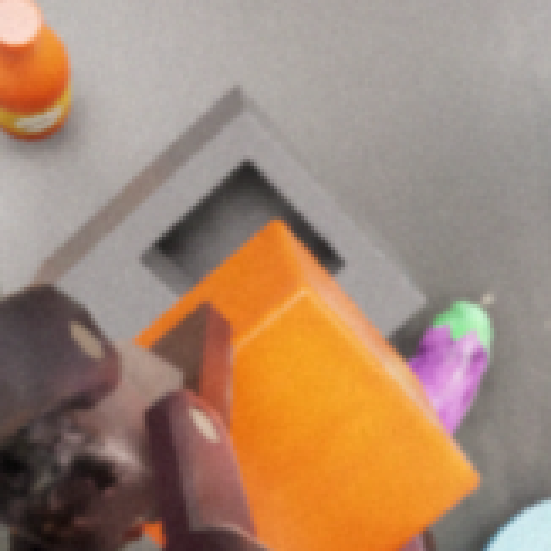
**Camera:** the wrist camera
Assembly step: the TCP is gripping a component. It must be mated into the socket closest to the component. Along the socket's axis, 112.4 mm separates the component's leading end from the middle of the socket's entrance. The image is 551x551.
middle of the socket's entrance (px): [244, 260]
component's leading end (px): [265, 371]
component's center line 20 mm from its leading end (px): [274, 413]
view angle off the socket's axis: 19°
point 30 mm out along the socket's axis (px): [249, 295]
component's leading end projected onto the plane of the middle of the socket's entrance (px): [239, 214]

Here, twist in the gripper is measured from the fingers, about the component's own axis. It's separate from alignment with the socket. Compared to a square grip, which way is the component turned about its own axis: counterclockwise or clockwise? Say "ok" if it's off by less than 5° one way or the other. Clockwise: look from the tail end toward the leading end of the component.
ok

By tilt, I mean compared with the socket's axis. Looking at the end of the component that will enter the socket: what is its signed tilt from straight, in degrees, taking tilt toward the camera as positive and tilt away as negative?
-3°

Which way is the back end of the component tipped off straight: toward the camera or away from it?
The back end is tipped toward the camera.

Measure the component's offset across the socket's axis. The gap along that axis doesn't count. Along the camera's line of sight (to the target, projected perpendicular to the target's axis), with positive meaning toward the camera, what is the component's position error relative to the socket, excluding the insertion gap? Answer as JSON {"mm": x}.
{"mm": 15.3}

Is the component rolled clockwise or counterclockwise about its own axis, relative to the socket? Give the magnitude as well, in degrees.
2° clockwise
